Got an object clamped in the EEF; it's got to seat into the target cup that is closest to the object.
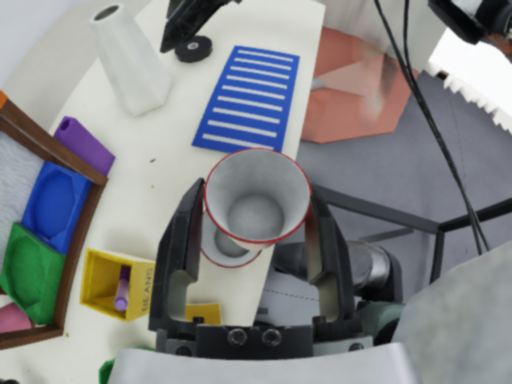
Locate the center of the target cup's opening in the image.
(231, 232)
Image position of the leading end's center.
(255, 225)
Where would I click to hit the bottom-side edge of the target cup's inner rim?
(230, 265)
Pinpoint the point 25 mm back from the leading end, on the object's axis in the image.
(256, 211)
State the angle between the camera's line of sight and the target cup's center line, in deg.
9
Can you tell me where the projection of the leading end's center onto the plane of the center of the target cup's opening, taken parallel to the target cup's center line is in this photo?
(254, 229)
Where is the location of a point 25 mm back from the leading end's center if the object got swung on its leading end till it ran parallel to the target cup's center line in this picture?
(256, 218)
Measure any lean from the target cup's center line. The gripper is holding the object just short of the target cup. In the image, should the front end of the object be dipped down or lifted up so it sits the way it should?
up
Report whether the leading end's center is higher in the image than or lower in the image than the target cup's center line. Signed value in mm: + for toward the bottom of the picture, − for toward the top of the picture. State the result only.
-2.2
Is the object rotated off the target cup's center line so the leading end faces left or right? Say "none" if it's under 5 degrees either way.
none
